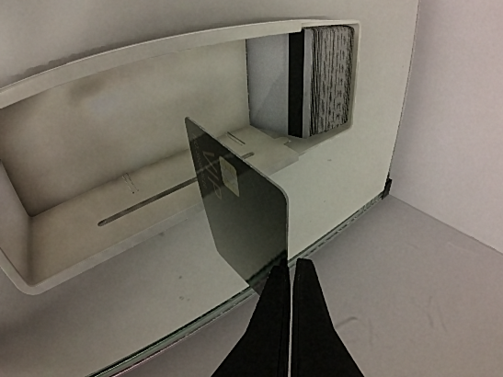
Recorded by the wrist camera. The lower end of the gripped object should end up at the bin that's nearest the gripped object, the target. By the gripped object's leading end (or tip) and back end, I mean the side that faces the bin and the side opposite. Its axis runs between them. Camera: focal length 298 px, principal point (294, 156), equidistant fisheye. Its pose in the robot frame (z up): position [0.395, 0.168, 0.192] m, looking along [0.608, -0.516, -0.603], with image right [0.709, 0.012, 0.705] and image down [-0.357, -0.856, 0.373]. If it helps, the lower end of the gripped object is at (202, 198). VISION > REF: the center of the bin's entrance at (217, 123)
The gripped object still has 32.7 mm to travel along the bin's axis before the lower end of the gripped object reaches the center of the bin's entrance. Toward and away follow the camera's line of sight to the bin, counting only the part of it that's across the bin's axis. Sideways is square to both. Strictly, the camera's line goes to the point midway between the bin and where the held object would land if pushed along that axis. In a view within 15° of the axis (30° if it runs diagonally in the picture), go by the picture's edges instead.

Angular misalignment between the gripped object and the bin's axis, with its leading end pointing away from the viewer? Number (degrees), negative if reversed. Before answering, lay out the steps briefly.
Leading end at (202, 198)
30 mm back along its center line: (243, 239)
If it were straight, that would be at (242, 234)
The difference has a component of 3.7 px away from the viewer
At about 1.59 px/mm, that's 3.7 / 1.59 = 2.3 mm
Its back end leans asin(2.3 / 30) = 4° that way, so its leading end points toward the viewer
So: -4

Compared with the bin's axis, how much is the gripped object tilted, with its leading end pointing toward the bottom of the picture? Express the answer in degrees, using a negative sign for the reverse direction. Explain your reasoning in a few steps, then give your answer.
Leading end at (202, 198)
30 mm back along its center line: (243, 239)
If it were straight, that would be at (242, 234)
The difference has a component of 3.9 px toward the bottom of the picture
At about 2.53 px/mm, that's 3.9 / 2.53 = 1.5 mm
Its back end leans asin(1.5 / 30) = 3° that way, so its leading end points toward the top of the picture
So: -3

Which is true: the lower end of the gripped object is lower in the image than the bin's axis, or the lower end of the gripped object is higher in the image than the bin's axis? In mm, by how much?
33.6 mm lower

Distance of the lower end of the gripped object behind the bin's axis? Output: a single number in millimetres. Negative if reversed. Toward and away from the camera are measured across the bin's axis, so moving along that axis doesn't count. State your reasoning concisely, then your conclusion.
Leading end at (202, 198), bin at (217, 123)
Gap along the axis ≈ 32.7 mm
Pushed straight in, it lands at (172, 168)
Its miss has a component of 9.7 px toward the viewer
Scale that way ≈ 1.51 px/mm
Offset = 9.7 / 1.51 = 6.4 mm
So: -6.4

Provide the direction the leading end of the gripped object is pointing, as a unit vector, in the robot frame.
[-0.01, 0.09, -1.00]

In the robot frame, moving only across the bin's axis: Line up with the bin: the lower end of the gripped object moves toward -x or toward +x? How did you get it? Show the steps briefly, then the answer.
Move toward the bottom of the picture ≈ -33.6 mm, along [-0.79, -0.61, 0.00]
Move away from the viewer ≈ 6.4 mm, along [0.61, -0.79, 0.00]
x: -33.6 × -0.79 + 6.4 × 0.61 = 30.4 mm
So: +x

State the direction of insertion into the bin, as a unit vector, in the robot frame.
[0.00, 0.00, -1.00]

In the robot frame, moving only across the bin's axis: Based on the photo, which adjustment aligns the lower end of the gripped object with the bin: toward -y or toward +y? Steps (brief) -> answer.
Move toward the bottom of the picture ≈ -33.6 mm, along [-0.79, -0.61, 0.00]
Move away from the viewer ≈ 6.4 mm, along [0.61, -0.79, 0.00]
y: -33.6 × -0.61 + 6.4 × -0.79 = 15.4 mm
So: +y

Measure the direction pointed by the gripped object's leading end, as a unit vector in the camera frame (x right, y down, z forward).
[-0.71, -0.45, 0.55]

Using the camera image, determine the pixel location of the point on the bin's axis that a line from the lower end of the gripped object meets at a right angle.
(253, 144)

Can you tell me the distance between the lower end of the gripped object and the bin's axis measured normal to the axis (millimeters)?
34.2
